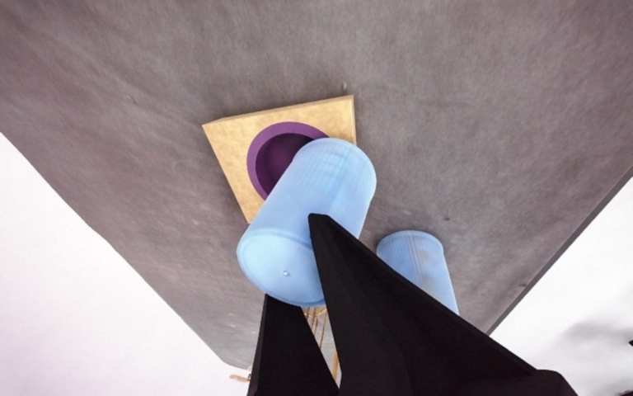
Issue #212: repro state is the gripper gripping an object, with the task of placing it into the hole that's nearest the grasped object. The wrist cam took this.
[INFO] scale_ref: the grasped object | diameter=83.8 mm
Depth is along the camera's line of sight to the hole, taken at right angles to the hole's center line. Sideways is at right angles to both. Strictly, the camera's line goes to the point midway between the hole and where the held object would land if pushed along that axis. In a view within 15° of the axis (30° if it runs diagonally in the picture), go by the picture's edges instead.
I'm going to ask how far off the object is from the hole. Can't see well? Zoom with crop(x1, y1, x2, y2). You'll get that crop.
crop(190, 60, 470, 340)
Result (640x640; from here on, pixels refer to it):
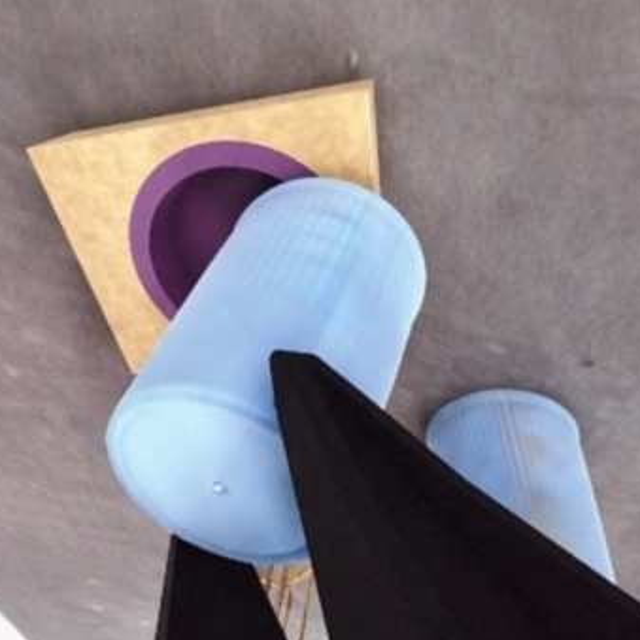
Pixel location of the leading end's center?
[321, 277]
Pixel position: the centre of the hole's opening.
[241, 266]
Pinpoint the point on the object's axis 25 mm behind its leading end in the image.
[307, 307]
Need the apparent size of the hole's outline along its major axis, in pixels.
201
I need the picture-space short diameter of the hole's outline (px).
168
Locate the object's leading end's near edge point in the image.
[369, 189]
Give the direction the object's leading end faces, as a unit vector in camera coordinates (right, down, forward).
[0.27, -0.51, 0.82]
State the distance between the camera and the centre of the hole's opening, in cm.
19.5 cm
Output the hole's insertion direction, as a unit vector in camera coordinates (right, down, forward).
[0.20, -0.55, 0.81]
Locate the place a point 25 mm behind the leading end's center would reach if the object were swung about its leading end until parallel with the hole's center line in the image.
[312, 309]
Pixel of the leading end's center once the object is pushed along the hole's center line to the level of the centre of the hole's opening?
[322, 273]
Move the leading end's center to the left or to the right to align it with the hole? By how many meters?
0.0333 m left
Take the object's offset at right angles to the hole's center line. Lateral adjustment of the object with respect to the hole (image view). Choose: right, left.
Left
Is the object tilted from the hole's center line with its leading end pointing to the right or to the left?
right
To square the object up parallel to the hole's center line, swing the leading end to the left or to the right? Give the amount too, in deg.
5 degrees left
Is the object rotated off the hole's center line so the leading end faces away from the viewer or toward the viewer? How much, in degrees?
0 degrees
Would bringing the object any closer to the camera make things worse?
Yes
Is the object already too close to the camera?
Yes
